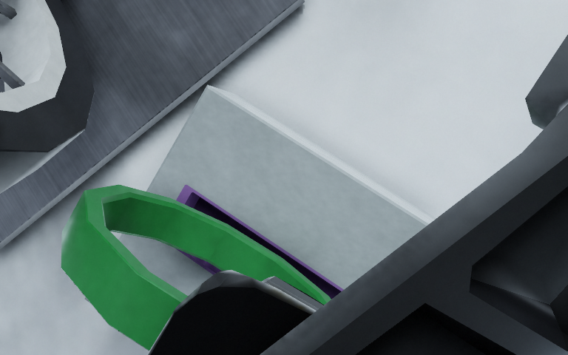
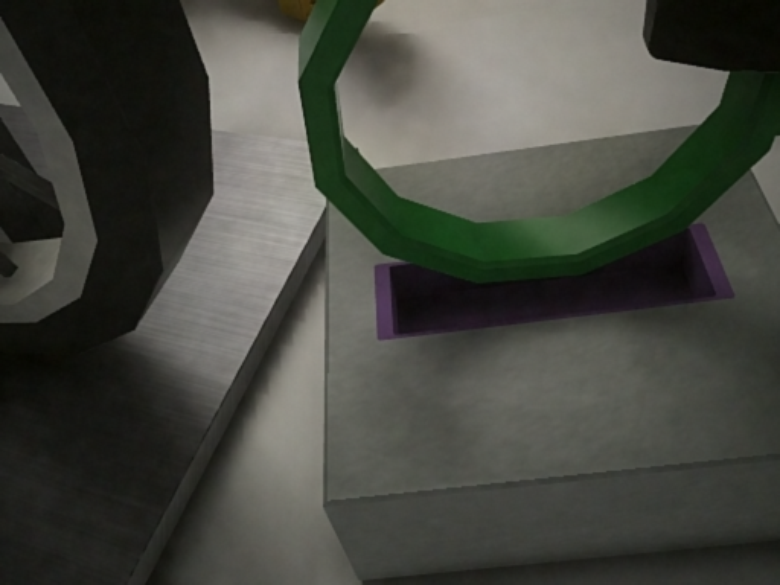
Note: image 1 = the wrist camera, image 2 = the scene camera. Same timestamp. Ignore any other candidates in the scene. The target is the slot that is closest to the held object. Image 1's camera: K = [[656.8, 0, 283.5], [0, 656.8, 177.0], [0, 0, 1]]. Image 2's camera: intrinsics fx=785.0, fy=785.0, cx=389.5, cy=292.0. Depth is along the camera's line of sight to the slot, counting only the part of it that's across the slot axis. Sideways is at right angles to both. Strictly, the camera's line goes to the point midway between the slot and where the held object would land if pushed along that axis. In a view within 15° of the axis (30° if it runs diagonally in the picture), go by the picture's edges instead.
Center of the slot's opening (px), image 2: (544, 280)
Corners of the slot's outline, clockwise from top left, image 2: (389, 266), (689, 227), (717, 296), (393, 335)
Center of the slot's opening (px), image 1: (256, 268)
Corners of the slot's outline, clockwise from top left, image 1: (192, 191), (354, 300), (323, 347), (164, 237)
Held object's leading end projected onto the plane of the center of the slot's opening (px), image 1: (250, 255)
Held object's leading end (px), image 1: (245, 257)
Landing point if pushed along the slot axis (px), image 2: (523, 274)
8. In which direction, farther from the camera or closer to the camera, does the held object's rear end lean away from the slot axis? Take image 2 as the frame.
Farther
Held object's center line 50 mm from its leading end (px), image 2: (550, 16)
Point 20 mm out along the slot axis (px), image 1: (236, 279)
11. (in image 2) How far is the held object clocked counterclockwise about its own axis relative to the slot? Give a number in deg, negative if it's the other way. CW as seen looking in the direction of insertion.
1.0
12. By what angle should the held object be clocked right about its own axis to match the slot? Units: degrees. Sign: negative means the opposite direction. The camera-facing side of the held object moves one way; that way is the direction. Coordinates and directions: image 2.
-1.0
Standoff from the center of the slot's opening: 5.2 mm
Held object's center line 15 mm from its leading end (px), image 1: (234, 267)
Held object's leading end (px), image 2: (523, 256)
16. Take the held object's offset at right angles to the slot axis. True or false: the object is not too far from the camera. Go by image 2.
False
